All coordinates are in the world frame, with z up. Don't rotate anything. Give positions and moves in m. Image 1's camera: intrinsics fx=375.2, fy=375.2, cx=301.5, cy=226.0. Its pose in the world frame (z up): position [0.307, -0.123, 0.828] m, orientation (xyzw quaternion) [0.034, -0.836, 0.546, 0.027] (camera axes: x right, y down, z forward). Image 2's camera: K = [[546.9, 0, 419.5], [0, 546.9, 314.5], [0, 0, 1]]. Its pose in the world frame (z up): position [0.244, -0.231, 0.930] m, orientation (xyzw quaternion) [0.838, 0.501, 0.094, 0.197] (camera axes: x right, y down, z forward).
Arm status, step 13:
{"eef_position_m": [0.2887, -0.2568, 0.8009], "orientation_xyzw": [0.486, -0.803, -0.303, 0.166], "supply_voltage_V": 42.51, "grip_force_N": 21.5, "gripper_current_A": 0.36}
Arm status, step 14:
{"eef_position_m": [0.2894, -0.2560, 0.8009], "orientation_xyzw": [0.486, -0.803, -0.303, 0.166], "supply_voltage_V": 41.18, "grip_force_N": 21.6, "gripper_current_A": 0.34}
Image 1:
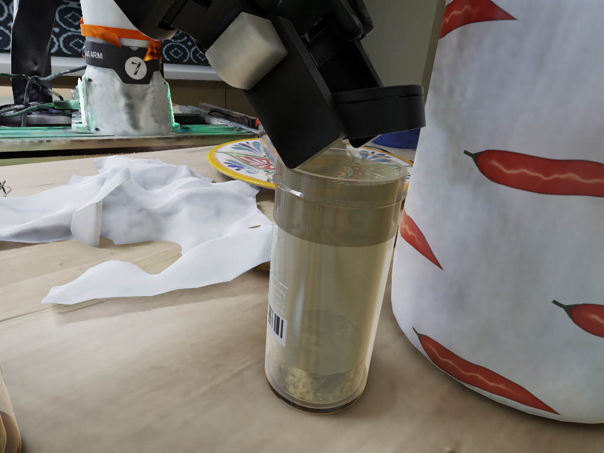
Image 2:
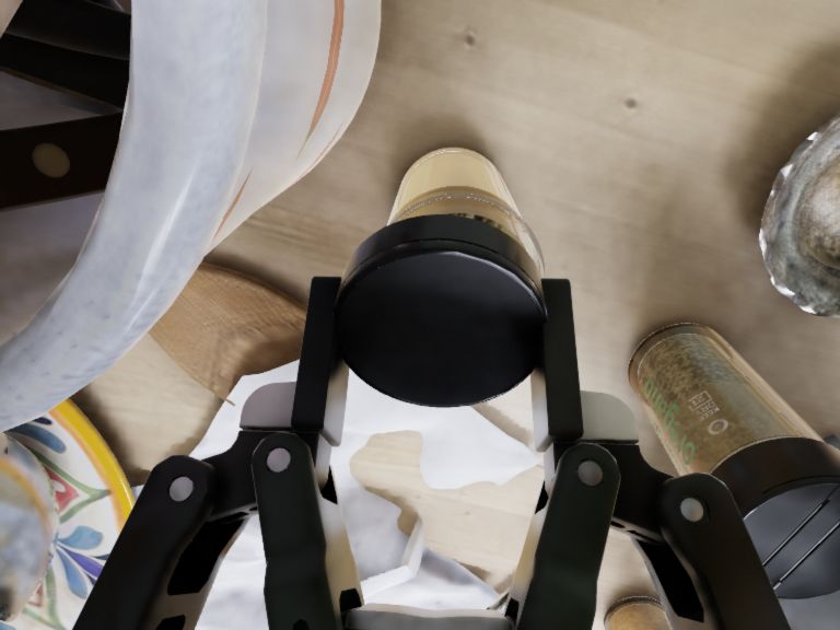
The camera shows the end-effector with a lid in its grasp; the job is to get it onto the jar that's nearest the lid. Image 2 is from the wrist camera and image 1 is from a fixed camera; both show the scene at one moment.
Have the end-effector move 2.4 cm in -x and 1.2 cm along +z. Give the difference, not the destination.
[-0.0240, 0.0000, 0.0120]
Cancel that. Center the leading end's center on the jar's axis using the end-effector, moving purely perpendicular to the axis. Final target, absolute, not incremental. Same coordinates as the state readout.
[0.2916, -0.2523, 0.8009]
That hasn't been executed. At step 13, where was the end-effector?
[0.2887, -0.2568, 0.8009]
